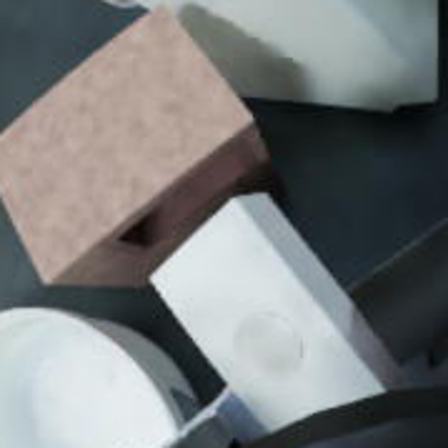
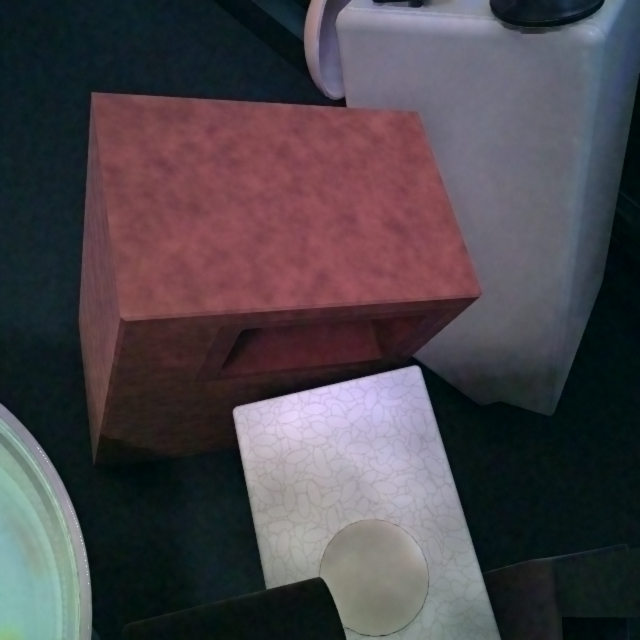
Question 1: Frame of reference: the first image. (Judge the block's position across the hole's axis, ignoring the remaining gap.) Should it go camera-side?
Yes.
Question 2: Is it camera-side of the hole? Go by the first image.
No.
